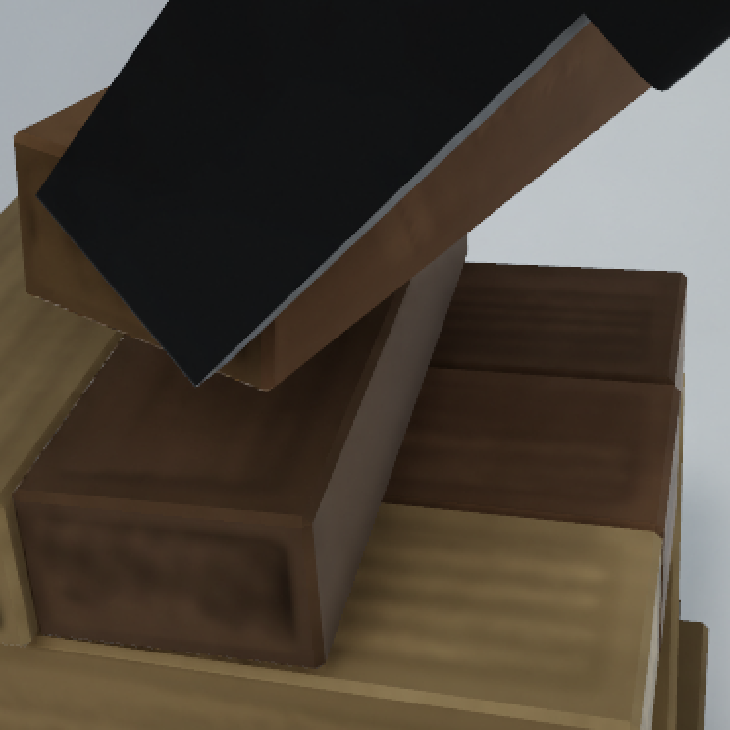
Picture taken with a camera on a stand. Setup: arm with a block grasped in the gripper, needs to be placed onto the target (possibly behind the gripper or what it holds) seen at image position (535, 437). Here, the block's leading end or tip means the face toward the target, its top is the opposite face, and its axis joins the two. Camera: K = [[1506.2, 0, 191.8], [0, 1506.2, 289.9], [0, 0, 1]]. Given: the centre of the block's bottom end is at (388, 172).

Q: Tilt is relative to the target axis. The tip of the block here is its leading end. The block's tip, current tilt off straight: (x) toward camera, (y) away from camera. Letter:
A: y

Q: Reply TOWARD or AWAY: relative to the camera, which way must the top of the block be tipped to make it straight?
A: AWAY

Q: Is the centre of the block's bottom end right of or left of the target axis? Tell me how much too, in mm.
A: 11 mm left

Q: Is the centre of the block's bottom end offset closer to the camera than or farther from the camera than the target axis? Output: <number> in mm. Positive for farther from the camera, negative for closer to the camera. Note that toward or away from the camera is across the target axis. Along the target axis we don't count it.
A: 7

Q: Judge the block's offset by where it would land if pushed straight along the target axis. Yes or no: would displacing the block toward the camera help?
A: Yes

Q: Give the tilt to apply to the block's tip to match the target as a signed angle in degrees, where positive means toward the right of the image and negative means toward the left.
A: +6°

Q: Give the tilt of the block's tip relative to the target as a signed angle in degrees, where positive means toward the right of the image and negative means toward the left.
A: -6°

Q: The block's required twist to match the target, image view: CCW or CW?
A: CCW

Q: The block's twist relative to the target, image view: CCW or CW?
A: CW
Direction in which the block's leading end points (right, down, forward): [0.01, 0.86, 0.51]
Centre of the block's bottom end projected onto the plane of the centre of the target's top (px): (401, 395)
